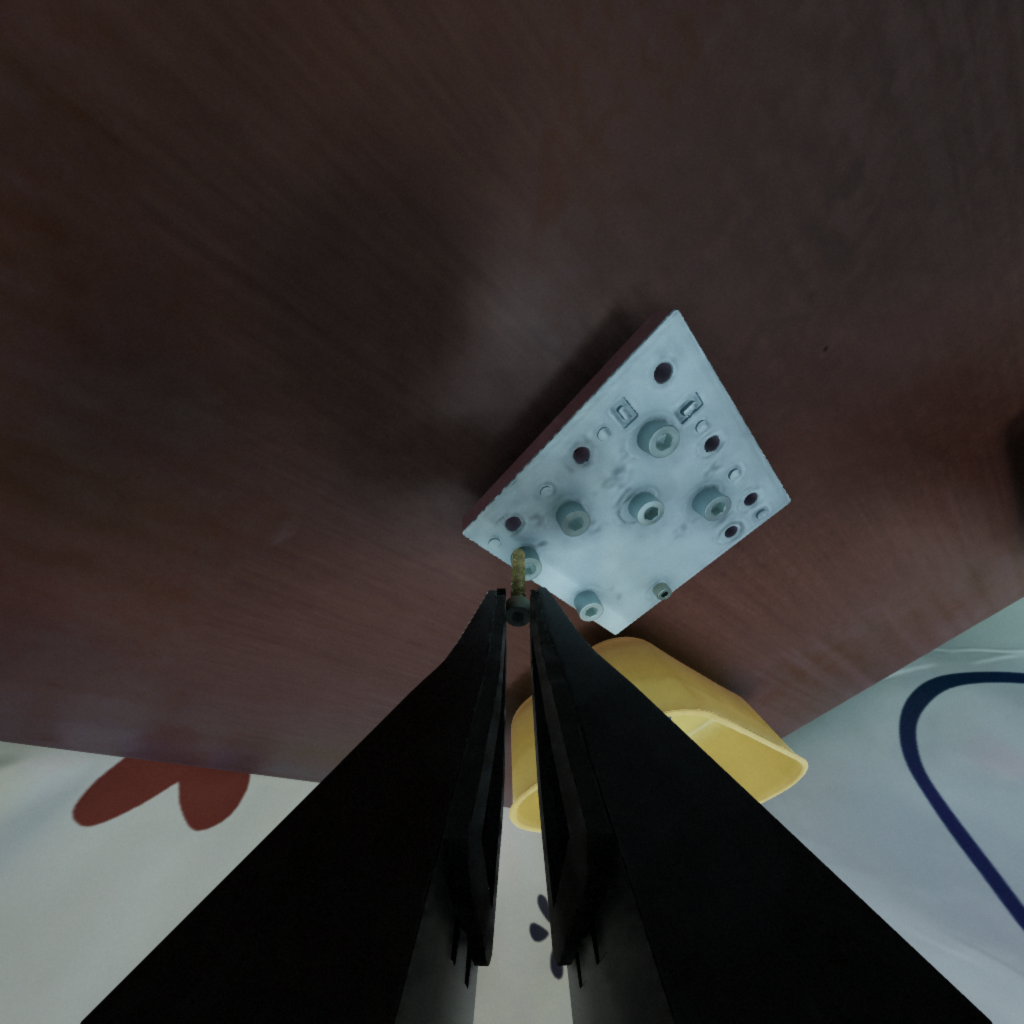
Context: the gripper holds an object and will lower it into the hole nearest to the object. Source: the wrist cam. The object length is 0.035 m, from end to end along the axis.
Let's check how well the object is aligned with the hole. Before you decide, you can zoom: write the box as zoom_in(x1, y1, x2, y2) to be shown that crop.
zoom_in(460, 510, 600, 650)
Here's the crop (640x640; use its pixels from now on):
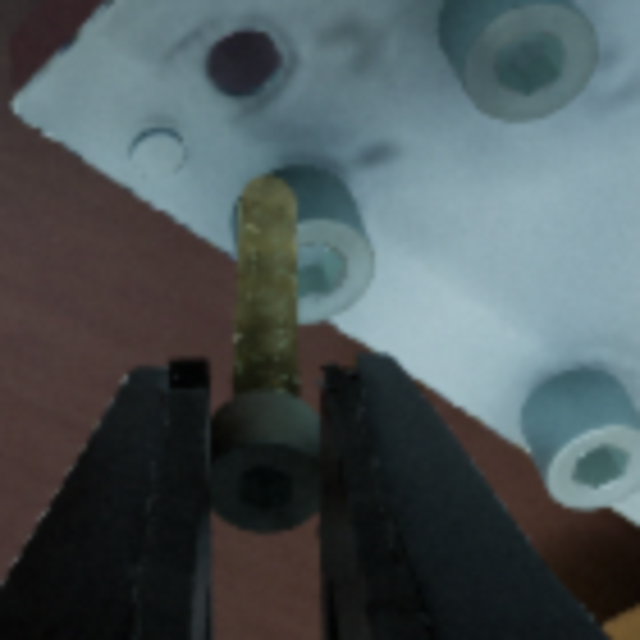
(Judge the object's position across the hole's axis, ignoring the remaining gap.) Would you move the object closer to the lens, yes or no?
Yes
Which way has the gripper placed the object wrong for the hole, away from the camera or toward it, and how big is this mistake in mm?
Away from the camera, 6.9 mm.
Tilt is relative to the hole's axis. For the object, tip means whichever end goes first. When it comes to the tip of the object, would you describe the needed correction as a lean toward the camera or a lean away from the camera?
Toward
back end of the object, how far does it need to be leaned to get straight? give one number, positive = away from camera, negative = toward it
+5°
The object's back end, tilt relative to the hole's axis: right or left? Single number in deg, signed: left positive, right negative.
9
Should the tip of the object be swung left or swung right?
It should be swung left.
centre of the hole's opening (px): [244, 63]
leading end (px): [268, 192]
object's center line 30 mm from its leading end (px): [266, 434]
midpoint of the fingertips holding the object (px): [265, 434]
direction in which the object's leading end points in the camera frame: [0.02, -0.44, 0.90]
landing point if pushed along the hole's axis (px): [249, 126]
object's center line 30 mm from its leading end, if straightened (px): [341, 447]
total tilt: 11°
